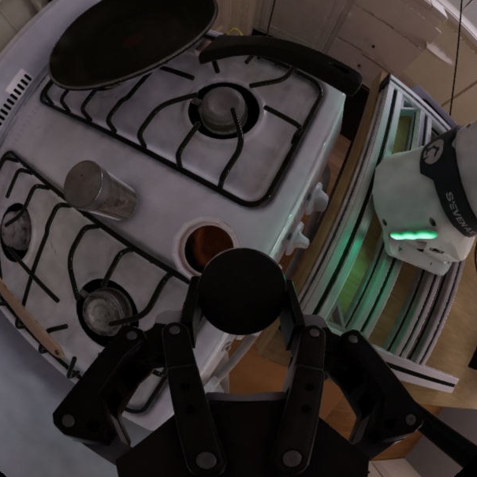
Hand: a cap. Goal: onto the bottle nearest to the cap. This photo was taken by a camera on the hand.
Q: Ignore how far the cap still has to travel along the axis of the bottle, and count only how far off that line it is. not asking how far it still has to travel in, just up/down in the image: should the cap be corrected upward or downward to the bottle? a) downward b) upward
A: b
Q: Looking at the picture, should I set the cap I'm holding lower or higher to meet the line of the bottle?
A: higher
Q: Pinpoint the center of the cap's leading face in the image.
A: (240, 287)
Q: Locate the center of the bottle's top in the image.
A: (204, 250)
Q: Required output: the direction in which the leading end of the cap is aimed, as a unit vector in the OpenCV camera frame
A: [-0.04, 0.08, 1.00]
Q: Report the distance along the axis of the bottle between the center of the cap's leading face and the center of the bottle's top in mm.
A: Unclear from nearly end-on: probably 0 to 14 mm. A look from the side would help.
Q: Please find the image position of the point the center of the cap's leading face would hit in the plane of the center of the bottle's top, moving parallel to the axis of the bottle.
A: (239, 286)
